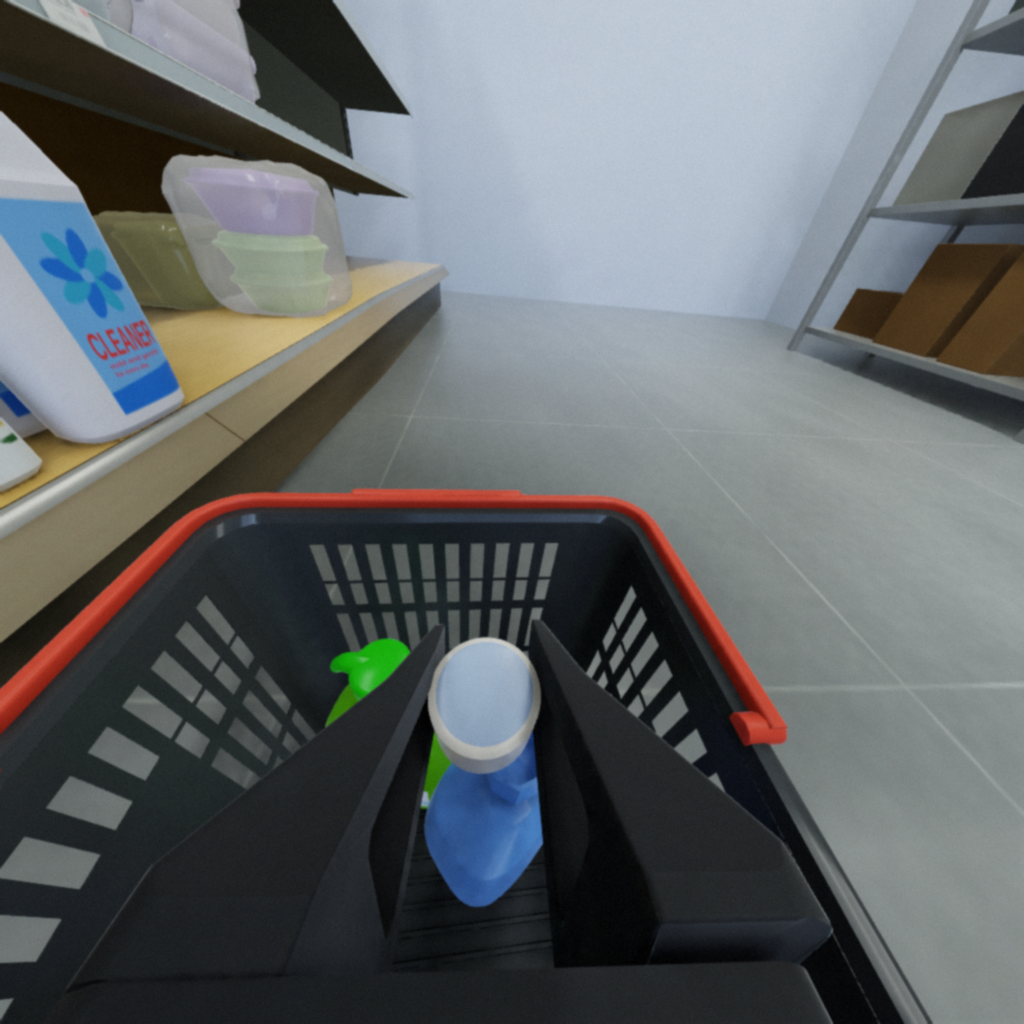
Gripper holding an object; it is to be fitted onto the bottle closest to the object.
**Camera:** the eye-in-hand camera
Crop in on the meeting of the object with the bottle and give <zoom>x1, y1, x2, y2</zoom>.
<zoom>390, 610, 610, 830</zoom>
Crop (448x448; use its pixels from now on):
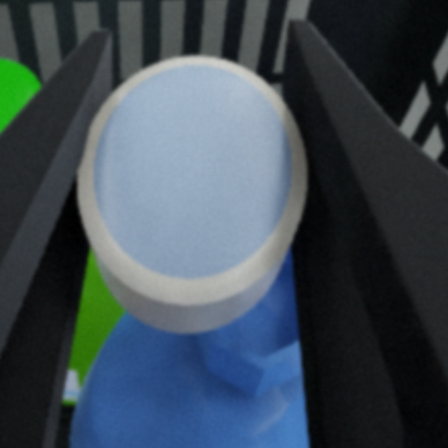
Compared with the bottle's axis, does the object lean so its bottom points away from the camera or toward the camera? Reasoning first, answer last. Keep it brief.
Bottom at (192, 211)
20 mm back along its center line: (193, 165)
If it were straight, that would be at (195, 150)
The difference has a component of 14.8 px toward the camera
At about 7.92 px/mm, that's 14.8 / 7.92 = 1.9 mm
Its top leans asin(1.9 / 20) = 5° that way, so its bottom points away from the camera
=> Away
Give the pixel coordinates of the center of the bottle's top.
(263, 279)
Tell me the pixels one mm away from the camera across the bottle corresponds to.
6.7
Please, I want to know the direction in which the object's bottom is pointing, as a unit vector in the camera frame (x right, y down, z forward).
[-0.07, 0.72, 0.69]
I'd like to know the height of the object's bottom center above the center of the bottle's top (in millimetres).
24.9 mm
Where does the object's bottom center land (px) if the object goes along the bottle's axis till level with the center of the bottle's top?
(189, 270)
